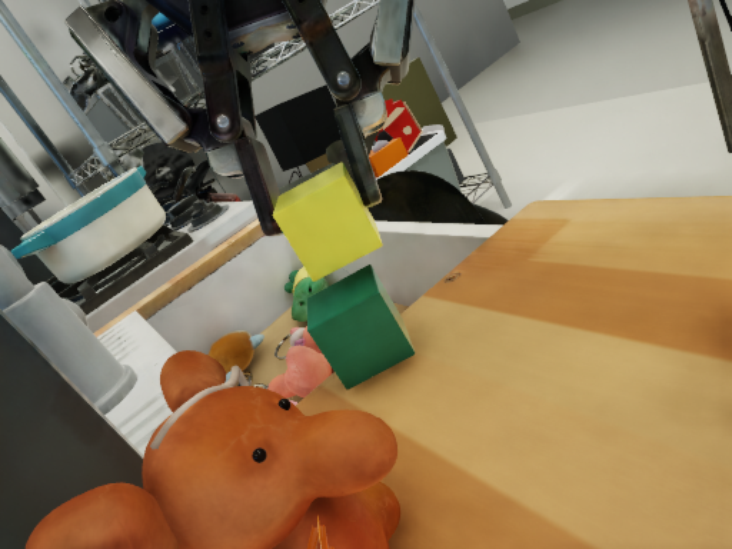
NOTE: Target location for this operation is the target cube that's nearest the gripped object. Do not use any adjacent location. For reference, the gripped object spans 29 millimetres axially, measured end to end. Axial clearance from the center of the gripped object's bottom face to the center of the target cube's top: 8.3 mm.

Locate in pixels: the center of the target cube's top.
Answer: (340, 295)
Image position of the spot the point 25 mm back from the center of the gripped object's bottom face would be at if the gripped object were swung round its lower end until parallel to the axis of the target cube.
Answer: (313, 197)
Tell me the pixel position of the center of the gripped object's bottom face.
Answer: (346, 252)
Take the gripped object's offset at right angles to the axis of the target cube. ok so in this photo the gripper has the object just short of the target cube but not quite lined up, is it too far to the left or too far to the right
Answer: too far to the right
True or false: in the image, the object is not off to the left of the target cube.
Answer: True
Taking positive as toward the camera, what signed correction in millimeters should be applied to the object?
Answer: +14 mm
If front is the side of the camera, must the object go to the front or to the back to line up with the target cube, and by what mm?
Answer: To the front, 14 mm.
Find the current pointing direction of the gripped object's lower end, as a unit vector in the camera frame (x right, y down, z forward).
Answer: [0.46, 0.82, 0.34]
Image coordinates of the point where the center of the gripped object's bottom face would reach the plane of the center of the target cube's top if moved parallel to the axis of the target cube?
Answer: (356, 269)
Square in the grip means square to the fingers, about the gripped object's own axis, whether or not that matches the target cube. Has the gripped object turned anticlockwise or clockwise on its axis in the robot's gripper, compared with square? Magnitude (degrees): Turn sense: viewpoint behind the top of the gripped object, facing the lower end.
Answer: anticlockwise, 2°
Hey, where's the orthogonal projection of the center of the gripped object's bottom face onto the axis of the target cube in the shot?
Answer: (328, 277)
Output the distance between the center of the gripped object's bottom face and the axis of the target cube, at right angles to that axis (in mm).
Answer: 17 mm
